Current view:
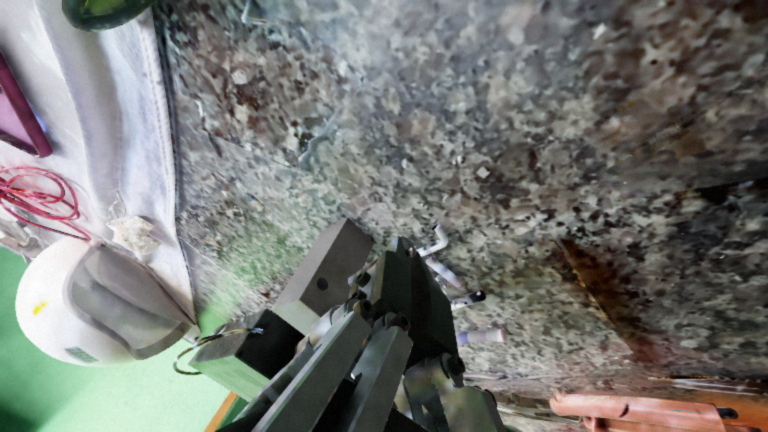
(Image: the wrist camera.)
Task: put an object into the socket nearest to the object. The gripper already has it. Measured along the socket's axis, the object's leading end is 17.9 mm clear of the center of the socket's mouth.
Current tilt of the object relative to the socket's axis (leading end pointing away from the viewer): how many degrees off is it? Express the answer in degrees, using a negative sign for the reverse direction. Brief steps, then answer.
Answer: If it were straight, the object would be seen about 43° from end-on
It's seen about 42° from end-on
Its rear end leans 43 - 42 = 1° toward the viewer, so its leading end points away from the viewer
Final answer: 1
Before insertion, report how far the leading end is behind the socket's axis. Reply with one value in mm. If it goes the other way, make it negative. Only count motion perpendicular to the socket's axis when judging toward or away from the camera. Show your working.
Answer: Leading end at x=352, y=282, socket at x=322, y=283
Gap along the axis ≈ 17.9 mm
Pushed straight in, it lands at x=333, y=288
Its miss has a component of 8.9 px away from the viewer
Scale that way ≈ 1.3 px/mm
Offset = 8.9 / 1.3 = 6.8 mm
Final answer: 6.8
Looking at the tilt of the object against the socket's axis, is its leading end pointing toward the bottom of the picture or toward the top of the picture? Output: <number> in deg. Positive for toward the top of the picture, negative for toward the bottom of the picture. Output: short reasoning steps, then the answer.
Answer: Leading end at x=352, y=282
50 mm back along its center line: x=410, y=244
If it were straight, that would be at x=419, y=259
The difference has a component of 17.6 px toward the top of the picture
At about 2.07 px/mm, that's 17.6 / 2.07 = 8.5 mm
Its rear end leans asin(8.5 / 50) = 10° that way, so its leading end points toward the bottom of the picture
Final answer: -10
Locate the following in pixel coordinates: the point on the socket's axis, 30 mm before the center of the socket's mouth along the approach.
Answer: x=355, y=272
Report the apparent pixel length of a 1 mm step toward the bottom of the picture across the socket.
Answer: 1.7
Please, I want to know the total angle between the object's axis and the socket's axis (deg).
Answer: 10
